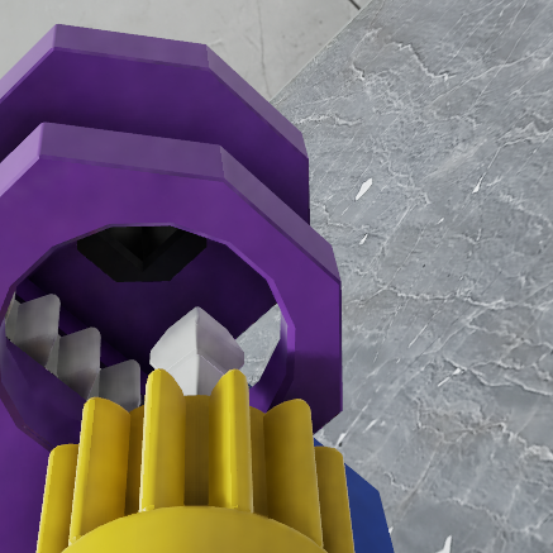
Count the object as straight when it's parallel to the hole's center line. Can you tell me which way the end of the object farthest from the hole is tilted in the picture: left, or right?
Left
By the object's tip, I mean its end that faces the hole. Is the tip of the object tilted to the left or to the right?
The tip is tilted to the right.
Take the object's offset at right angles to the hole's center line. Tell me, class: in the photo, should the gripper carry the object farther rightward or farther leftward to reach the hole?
It should carry it farther leftward.
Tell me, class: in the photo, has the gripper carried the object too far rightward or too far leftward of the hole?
It has carried it too far rightward.
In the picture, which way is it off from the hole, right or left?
right
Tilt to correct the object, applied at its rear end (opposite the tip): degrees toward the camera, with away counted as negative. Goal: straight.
5.3°
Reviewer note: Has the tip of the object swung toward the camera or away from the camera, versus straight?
The tip has swung 5.3° toward the camera.
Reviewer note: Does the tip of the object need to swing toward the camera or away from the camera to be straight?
The tip needs to swing 5.3° away from the camera.
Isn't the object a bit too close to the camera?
No
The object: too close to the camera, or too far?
Too far
